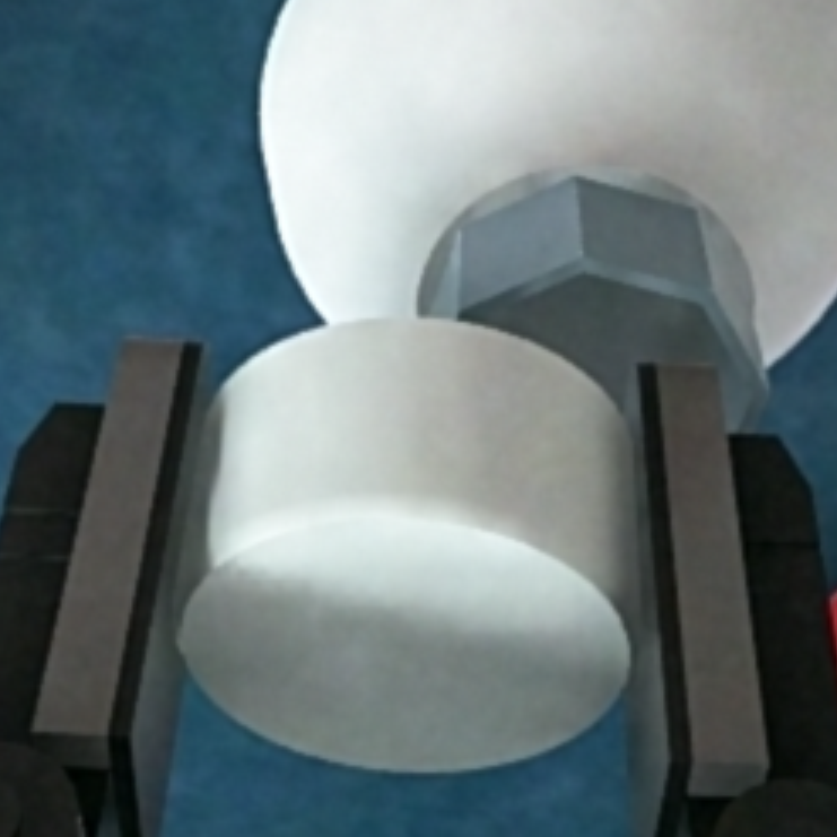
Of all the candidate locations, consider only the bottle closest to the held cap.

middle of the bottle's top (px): (594, 406)
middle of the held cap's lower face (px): (417, 462)
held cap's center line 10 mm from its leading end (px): (410, 567)
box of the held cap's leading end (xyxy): [201, 316, 634, 589]
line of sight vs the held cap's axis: 53°
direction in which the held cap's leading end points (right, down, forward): [0.05, -0.61, 0.79]
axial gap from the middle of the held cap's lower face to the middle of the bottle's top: 0.90 cm
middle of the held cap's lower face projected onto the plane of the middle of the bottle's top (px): (420, 396)

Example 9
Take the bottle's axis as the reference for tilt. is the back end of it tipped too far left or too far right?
left

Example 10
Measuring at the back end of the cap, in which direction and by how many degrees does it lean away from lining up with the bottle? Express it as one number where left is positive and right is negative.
+2°

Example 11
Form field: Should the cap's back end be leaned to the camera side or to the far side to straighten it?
The back end should be leaned 15° to the camera side.

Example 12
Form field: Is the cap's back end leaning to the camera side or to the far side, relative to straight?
The back end leans 15° to the far side.

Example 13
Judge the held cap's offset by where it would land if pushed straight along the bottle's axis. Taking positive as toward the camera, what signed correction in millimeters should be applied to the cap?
-1.4 mm
